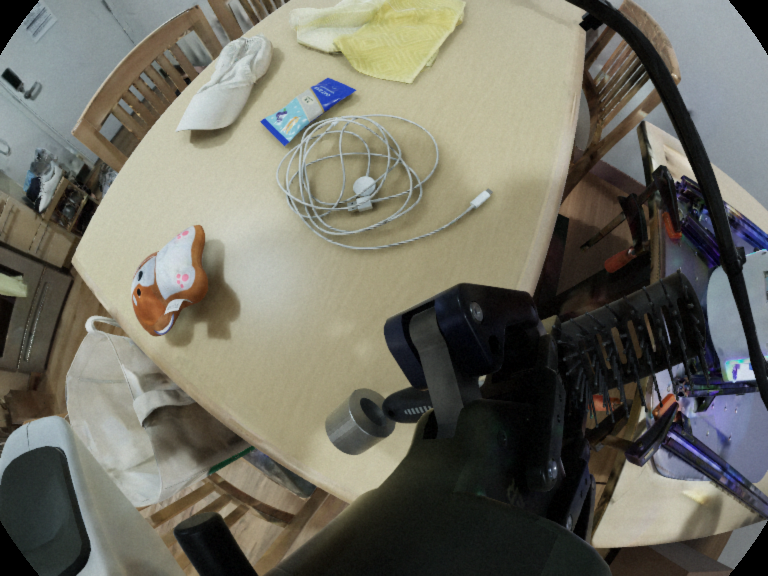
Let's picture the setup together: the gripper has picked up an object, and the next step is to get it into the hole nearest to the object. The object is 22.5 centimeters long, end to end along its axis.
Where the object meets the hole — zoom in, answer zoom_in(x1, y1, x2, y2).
zoom_in(350, 360, 450, 460)
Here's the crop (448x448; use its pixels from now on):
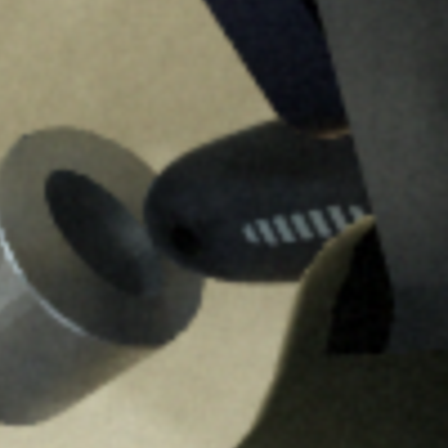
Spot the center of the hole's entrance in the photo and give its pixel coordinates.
[104, 233]
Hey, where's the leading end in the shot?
[152, 229]
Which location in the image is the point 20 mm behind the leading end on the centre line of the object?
[234, 214]
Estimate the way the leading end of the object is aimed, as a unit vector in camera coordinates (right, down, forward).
[-0.69, 0.39, 0.60]
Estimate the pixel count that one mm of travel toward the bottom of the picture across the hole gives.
5.6
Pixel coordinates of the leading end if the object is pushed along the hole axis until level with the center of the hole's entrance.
[145, 234]
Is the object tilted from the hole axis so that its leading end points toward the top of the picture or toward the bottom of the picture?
Up
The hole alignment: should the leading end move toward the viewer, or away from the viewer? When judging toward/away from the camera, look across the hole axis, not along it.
Toward
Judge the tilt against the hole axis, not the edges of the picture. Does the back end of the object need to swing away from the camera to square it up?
Yes
